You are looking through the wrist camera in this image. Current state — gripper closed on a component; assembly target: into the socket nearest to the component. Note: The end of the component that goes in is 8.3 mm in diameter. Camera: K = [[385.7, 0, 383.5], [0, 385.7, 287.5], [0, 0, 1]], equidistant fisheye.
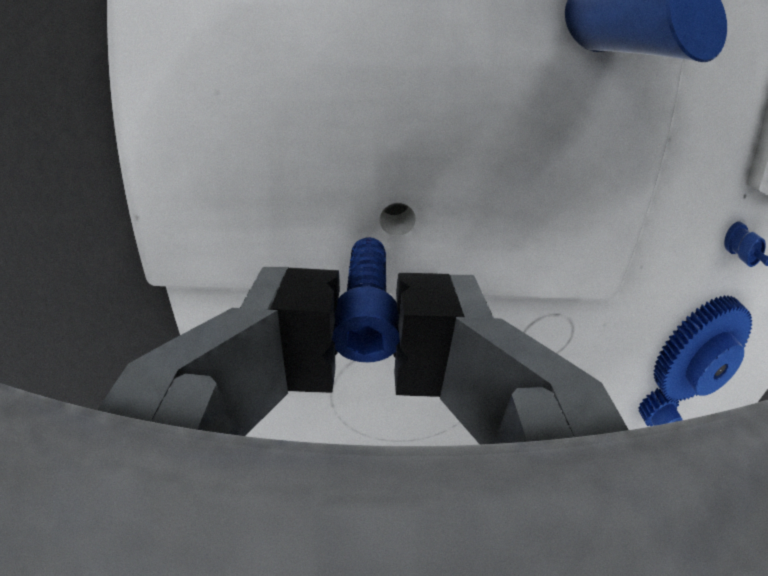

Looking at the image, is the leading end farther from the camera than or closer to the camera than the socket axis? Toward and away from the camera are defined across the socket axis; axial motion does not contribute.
farther
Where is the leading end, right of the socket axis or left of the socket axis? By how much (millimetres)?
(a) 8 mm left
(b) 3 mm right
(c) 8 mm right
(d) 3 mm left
a
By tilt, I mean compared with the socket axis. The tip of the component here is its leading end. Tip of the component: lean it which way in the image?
Left
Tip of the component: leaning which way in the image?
Right
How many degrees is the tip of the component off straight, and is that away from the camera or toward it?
6°, toward the camera
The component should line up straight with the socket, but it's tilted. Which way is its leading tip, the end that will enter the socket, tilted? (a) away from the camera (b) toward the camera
b
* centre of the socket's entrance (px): (397, 220)
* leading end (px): (368, 251)
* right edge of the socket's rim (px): (415, 218)
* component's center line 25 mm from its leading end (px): (366, 326)
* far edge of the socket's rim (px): (398, 236)
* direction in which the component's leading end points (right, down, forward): [-0.01, -0.64, 0.77]
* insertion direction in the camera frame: [-0.03, -0.55, 0.84]
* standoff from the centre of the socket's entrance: 8 mm
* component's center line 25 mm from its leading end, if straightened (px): (368, 315)
